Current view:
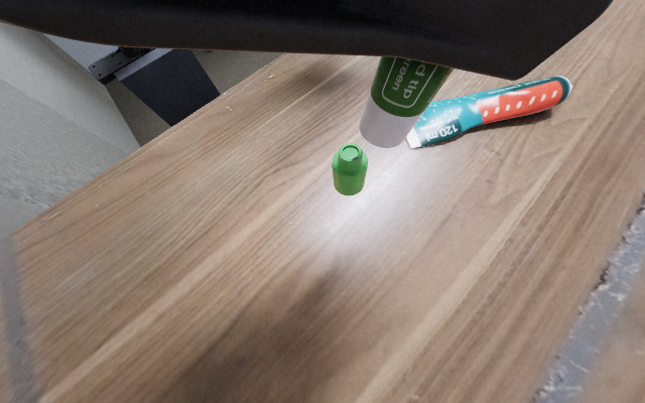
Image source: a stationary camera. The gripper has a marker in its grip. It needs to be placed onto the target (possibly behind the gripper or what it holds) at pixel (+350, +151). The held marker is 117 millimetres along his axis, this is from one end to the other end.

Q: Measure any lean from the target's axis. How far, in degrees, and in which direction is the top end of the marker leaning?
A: 10° to the right
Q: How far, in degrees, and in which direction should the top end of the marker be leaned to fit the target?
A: 10° to the left
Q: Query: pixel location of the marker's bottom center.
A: [382, 129]
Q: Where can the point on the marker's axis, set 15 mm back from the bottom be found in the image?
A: [401, 91]
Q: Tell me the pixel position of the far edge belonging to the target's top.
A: [352, 142]
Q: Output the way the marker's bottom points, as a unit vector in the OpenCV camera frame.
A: [-0.07, 0.38, 0.92]
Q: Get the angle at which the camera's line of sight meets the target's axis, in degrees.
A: 37 deg
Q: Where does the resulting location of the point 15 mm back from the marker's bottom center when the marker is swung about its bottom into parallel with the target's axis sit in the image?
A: [391, 91]
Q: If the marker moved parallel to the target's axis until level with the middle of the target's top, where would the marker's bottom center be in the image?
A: [376, 151]
